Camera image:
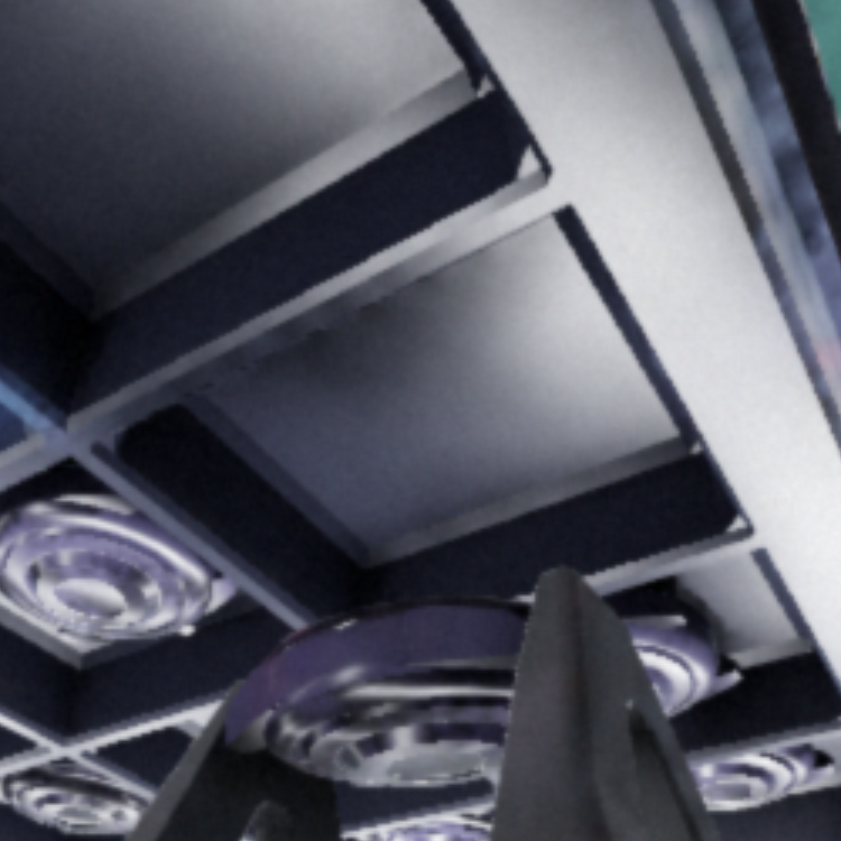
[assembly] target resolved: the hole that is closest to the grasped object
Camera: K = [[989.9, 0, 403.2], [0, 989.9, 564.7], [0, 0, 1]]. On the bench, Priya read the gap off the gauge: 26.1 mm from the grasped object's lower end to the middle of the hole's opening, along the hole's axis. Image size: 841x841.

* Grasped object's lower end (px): [426, 662]
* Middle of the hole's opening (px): [432, 492]
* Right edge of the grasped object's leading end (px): [593, 649]
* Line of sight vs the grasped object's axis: 69°
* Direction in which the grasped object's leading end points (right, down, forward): [-0.08, -0.89, 0.45]
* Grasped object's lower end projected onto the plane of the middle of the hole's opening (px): [431, 494]
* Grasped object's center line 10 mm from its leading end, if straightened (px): [424, 738]
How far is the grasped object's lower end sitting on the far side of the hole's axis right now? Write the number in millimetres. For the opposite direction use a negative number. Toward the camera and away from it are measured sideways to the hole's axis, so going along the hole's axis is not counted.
0.3
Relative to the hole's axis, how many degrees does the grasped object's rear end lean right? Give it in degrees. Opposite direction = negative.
7
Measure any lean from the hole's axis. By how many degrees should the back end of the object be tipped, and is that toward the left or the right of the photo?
7°, toward the left.
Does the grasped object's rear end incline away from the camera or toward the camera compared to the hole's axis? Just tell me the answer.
Away
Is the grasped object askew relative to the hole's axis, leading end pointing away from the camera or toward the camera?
Toward
